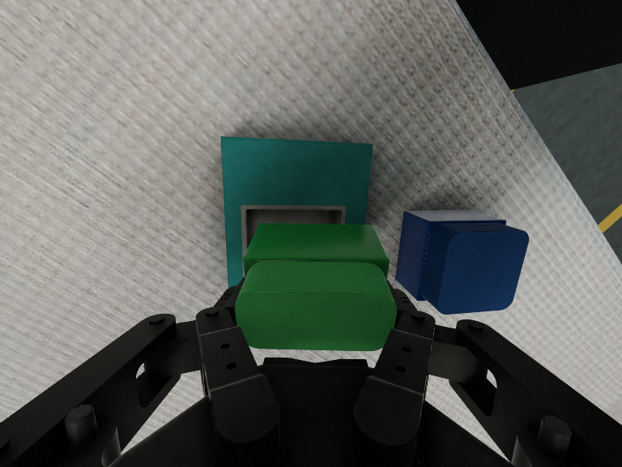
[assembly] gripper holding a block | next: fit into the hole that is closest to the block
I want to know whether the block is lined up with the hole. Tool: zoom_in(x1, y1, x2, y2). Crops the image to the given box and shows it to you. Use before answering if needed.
zoom_in(220, 150, 440, 370)
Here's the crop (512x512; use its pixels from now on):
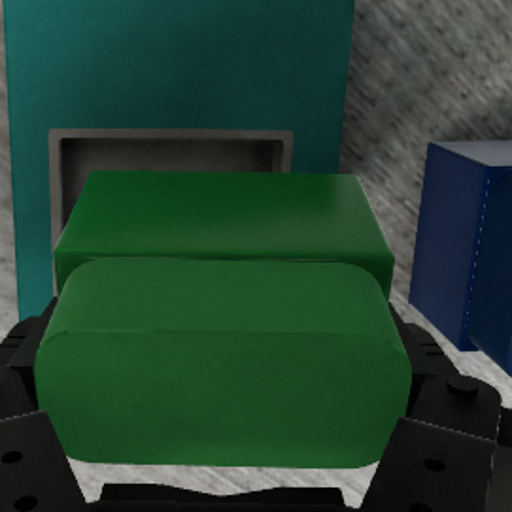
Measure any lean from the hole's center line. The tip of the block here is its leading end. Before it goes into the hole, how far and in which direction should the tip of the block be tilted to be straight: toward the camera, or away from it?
5° away from the camera
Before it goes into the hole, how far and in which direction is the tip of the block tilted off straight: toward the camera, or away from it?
5° toward the camera
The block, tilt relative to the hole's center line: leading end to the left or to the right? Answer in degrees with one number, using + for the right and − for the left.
13
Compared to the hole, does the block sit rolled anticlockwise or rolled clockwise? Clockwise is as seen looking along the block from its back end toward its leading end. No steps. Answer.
Anticlockwise
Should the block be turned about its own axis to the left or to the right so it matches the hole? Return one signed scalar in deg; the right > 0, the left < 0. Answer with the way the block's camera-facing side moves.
2
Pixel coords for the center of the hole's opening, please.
[172, 244]
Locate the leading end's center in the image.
[222, 286]
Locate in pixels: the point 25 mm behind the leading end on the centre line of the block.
[221, 349]
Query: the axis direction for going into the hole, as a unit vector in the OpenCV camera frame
[-0.17, -0.28, 0.94]
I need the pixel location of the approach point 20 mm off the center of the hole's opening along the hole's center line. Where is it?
[180, 271]
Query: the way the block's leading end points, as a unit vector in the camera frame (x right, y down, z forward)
[0.02, -0.42, 0.91]
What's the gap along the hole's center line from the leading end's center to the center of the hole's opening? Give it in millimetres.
32 mm
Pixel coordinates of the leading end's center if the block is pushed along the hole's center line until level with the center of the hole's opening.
[203, 242]
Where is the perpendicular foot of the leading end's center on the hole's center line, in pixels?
[185, 289]
